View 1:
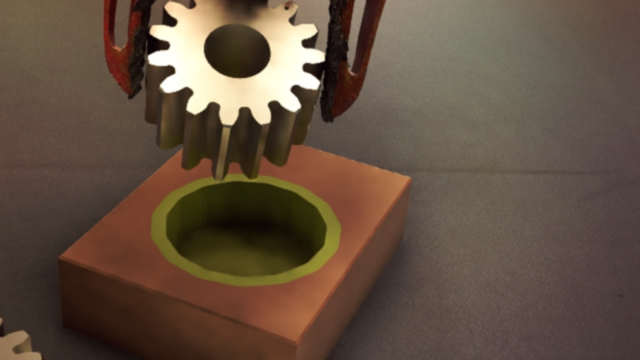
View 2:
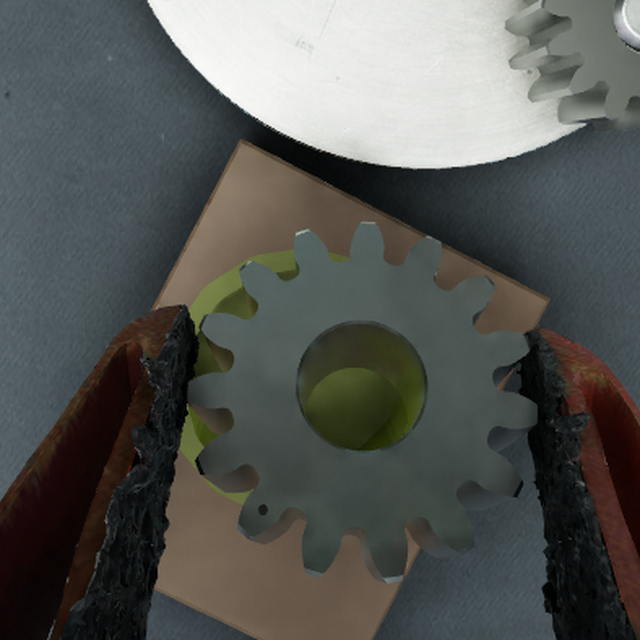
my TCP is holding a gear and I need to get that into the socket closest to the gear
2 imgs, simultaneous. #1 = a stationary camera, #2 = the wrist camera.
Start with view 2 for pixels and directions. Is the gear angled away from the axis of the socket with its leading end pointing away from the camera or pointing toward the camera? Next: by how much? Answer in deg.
away, 28°

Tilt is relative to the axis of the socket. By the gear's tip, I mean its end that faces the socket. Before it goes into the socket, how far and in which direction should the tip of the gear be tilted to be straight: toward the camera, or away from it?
28° toward the camera

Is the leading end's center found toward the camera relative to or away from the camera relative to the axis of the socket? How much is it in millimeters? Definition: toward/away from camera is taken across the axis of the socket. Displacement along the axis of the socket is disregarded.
toward, 4.9 mm

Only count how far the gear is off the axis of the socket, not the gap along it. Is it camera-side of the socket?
Yes.

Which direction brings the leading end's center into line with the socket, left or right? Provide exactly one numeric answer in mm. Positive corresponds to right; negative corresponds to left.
-7.8
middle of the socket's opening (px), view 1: [246, 225]
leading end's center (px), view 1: [227, 109]
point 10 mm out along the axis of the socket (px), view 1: [248, 196]
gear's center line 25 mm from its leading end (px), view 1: [237, 51]
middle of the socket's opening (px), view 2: [301, 383]
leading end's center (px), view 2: [355, 419]
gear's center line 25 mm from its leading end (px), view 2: [361, 384]
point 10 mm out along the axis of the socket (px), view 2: [303, 399]
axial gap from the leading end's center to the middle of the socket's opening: 40.9 mm
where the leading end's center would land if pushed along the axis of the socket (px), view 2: [335, 351]
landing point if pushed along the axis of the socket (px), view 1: [222, 238]

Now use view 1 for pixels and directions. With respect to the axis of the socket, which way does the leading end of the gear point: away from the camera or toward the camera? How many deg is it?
away, 27°

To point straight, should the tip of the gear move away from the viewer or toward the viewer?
toward
